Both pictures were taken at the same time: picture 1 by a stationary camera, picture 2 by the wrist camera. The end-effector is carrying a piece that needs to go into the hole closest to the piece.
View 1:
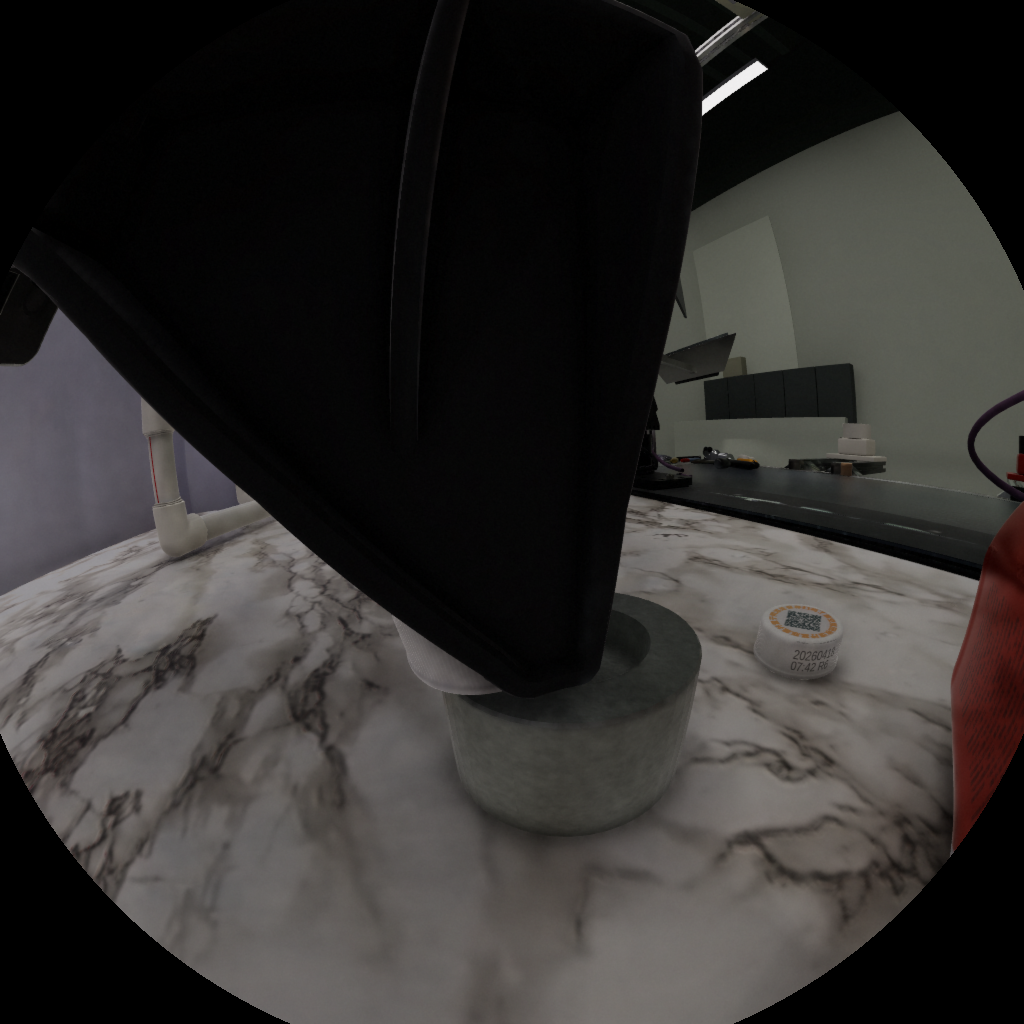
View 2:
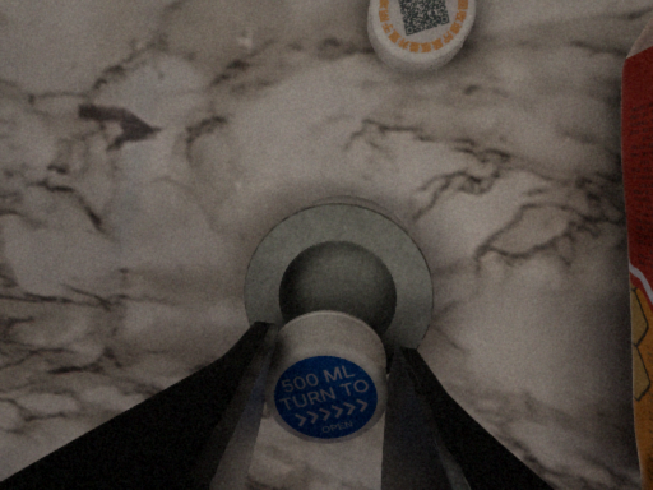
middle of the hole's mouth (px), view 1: (569, 637)
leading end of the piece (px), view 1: (491, 633)
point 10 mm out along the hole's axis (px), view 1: (569, 591)
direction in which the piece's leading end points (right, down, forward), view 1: [0.21, 0.93, 0.32]
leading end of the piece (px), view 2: (327, 360)
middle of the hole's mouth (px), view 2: (337, 298)
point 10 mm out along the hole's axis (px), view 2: (334, 310)
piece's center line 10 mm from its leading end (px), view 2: (326, 385)
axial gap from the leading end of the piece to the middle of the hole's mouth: 5.1 mm
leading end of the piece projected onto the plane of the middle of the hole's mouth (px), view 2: (328, 352)
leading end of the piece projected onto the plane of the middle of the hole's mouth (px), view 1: (493, 657)

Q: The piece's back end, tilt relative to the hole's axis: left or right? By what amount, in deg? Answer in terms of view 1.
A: left, 8°

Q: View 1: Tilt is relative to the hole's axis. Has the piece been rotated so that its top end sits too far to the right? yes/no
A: no

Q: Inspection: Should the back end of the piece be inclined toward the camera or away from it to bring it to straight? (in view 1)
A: The back end should be inclined 9° away from the camera.

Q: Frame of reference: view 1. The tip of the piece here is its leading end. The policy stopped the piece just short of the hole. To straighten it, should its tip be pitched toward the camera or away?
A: Its tip should be pitched toward the camera.

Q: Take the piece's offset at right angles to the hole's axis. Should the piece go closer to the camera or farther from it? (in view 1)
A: Farther

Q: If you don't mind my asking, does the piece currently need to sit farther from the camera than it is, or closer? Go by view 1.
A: farther

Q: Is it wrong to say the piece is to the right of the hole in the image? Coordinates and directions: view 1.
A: Yes

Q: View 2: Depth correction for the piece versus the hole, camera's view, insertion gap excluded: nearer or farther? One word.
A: nearer

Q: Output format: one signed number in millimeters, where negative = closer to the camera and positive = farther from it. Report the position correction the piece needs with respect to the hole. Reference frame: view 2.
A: -15.8
